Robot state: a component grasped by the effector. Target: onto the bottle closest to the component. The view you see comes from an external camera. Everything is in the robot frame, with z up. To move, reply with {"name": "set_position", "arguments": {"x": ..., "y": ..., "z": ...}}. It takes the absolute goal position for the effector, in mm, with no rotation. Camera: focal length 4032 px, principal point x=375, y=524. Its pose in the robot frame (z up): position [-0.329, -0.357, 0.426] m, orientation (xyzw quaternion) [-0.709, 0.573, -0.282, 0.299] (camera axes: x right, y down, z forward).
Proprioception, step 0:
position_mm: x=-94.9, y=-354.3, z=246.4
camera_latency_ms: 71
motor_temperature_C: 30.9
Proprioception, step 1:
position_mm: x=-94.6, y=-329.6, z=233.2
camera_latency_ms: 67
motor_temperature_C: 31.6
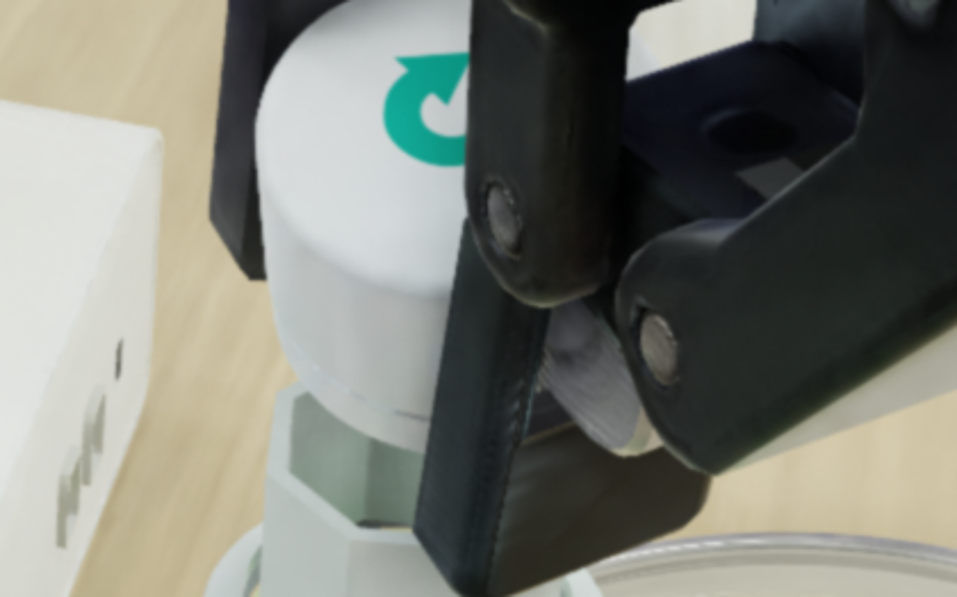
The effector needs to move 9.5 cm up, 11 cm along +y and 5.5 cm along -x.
{"name": "set_position", "arguments": {"x": -149.6, "y": -219.6, "z": 328.2}}
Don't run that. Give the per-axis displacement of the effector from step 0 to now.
x=0.3, y=24.7, z=-13.2
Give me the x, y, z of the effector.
x=-94.6, y=-329.6, z=233.2
